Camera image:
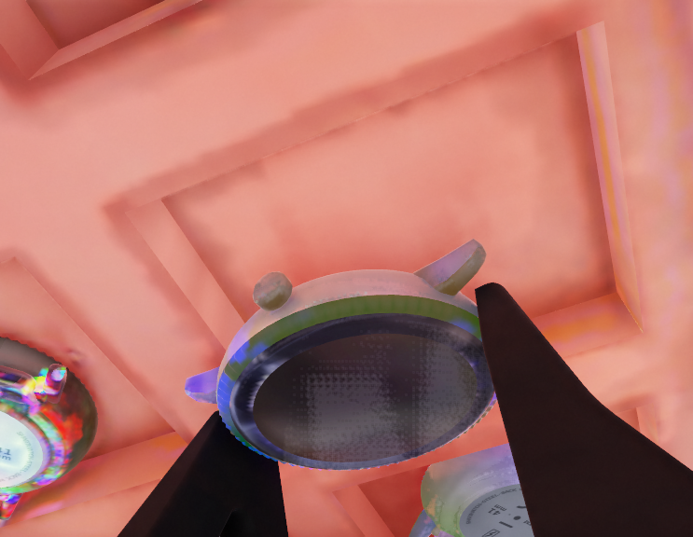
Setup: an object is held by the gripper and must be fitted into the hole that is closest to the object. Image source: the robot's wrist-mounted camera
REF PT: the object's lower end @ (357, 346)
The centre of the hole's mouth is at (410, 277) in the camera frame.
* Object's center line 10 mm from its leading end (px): (365, 399)
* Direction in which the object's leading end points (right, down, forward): [-0.12, -0.69, 0.71]
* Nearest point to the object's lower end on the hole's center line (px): (415, 300)
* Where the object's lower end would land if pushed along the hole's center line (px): (355, 322)

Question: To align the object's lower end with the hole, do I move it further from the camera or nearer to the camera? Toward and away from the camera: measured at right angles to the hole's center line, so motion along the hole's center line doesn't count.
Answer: Nearer

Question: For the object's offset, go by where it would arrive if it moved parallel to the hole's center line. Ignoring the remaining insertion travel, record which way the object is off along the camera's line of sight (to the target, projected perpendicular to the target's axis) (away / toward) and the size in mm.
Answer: Away, 8 mm

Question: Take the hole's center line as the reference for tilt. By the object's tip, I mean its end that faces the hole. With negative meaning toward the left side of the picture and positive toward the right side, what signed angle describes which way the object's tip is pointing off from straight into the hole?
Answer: -3°

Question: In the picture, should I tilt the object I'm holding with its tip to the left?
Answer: No

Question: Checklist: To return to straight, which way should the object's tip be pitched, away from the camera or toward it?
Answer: The tip should be pitched 8° away from the camera.
